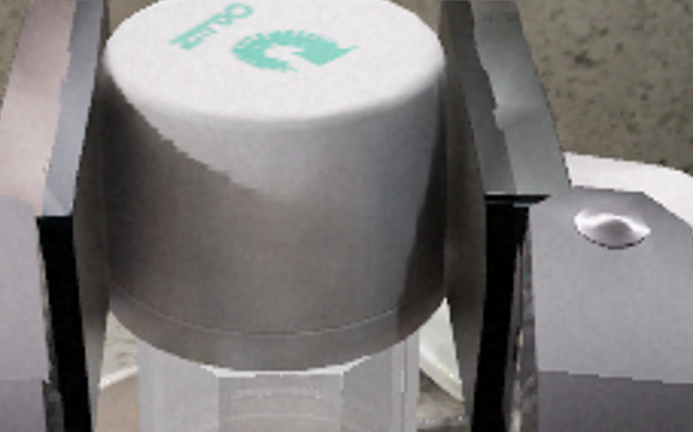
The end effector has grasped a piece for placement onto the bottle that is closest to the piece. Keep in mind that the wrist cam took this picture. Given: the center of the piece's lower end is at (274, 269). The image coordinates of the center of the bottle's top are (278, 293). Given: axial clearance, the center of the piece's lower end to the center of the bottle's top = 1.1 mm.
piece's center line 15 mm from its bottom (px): (274, 125)
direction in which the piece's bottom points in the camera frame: [-0.01, 0.91, 0.42]
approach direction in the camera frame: [-0.01, 0.91, 0.40]
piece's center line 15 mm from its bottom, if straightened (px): (274, 124)
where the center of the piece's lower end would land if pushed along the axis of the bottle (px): (274, 278)
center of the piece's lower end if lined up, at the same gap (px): (278, 283)
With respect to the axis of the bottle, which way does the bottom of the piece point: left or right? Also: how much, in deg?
0°
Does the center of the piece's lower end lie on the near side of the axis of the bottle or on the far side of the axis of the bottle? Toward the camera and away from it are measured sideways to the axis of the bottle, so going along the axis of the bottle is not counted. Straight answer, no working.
far side
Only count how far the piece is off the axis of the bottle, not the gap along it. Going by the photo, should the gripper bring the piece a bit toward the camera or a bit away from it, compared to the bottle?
A bit toward the camera, 2.5 mm.
